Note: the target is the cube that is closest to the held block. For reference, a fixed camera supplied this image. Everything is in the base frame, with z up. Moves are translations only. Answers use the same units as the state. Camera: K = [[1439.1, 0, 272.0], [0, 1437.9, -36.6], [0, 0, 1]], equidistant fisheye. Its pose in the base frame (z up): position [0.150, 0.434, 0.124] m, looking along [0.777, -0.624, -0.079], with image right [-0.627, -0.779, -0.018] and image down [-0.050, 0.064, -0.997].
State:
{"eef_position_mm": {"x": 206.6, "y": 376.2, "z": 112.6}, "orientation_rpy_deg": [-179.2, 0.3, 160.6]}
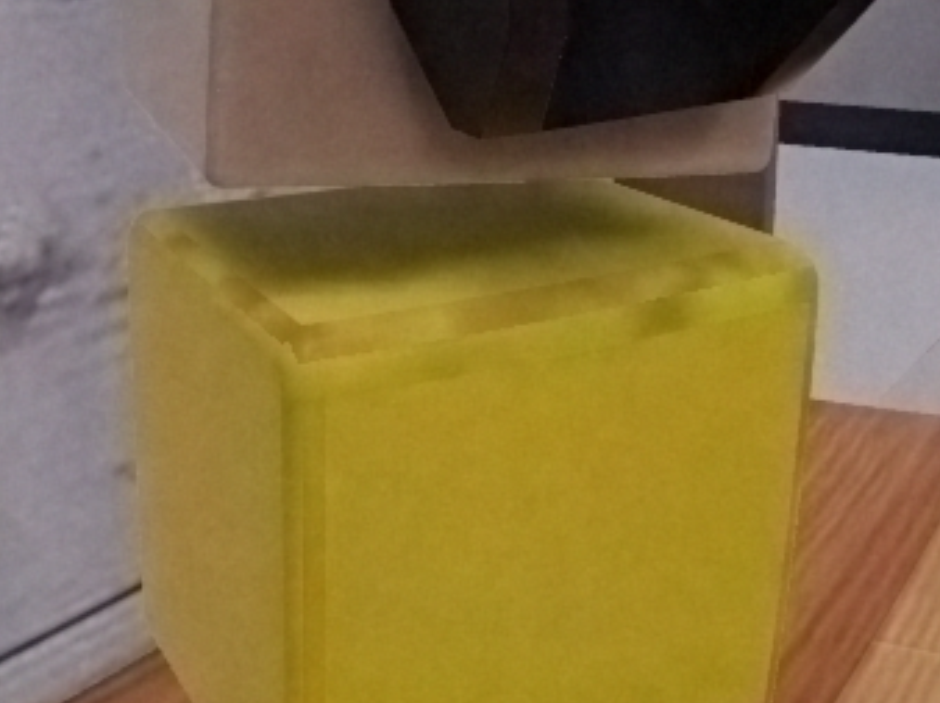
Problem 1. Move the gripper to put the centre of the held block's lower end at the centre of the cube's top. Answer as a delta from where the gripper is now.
{"x": -4.6, "y": 1.2, "z": -4.4}
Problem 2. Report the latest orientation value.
[-179.2, 0.3, 160.6]
